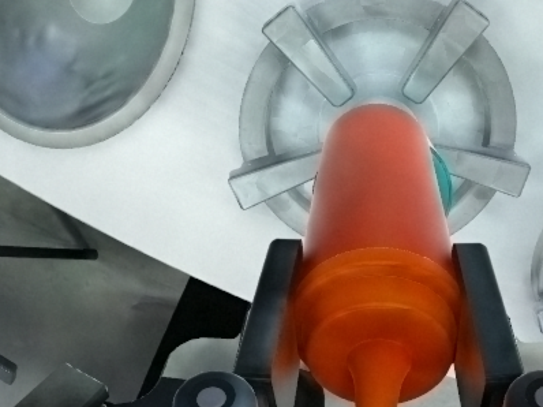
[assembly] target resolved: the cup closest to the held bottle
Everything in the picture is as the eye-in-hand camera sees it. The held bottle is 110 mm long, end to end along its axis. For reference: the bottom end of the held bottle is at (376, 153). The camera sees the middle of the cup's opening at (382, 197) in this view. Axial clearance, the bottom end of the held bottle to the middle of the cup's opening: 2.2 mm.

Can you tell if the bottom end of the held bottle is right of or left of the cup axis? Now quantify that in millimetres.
left, 1.2 mm
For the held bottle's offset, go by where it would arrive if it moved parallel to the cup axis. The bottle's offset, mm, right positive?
-1.2 mm
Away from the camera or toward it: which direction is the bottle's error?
Toward the camera.
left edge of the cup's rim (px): (315, 202)
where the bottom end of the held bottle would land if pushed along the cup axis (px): (375, 151)
